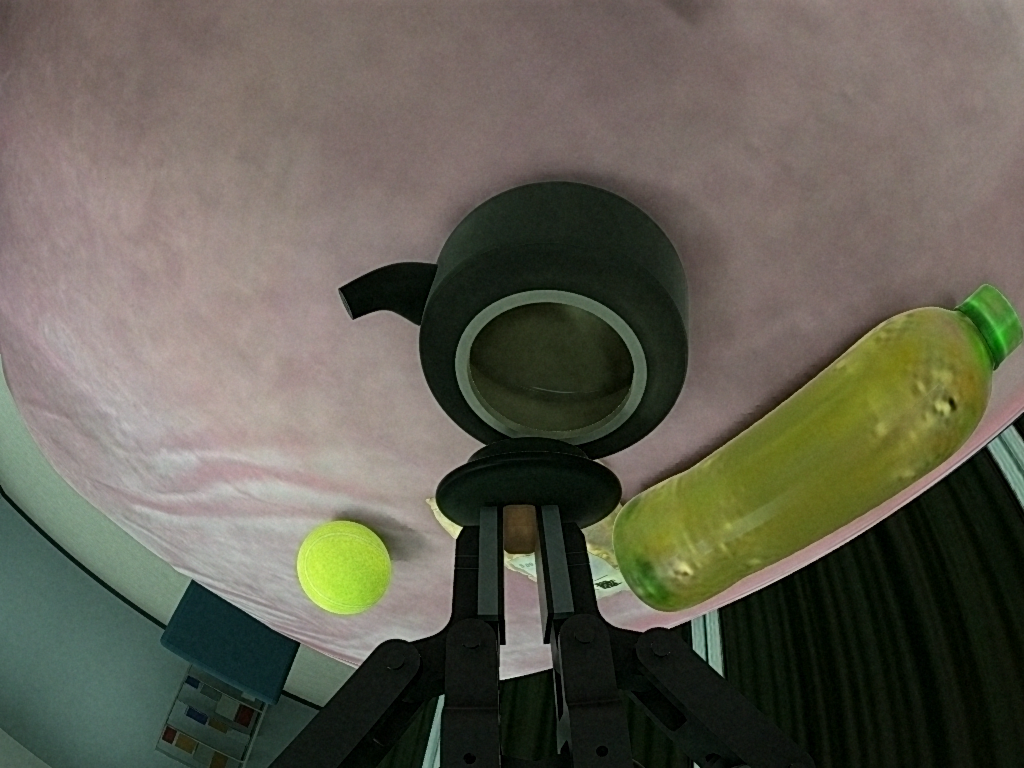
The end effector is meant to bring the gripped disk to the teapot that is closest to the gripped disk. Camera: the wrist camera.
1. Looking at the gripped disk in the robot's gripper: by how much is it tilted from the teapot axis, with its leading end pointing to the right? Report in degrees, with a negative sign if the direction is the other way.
-9.7

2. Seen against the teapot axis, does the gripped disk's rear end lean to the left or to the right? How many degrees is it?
right, 9.7°

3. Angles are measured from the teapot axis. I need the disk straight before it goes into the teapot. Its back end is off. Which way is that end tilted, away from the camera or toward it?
Away from the camera.

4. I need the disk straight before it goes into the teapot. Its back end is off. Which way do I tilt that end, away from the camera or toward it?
Toward the camera.

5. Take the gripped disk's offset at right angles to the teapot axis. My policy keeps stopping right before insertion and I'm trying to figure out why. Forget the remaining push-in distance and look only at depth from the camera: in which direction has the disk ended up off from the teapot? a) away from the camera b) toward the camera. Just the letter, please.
a

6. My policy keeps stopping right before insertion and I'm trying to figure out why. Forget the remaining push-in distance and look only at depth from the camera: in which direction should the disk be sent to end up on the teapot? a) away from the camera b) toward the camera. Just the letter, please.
b
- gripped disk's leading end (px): (527, 470)
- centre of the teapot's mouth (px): (549, 377)
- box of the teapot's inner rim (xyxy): [467, 302, 634, 438]
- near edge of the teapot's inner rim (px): (561, 302)
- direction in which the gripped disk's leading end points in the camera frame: [-0.01, -0.77, 0.64]
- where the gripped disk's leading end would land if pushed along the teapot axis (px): (530, 454)
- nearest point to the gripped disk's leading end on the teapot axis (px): (547, 393)
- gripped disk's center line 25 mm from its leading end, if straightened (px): (517, 531)
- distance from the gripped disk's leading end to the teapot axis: 34 mm
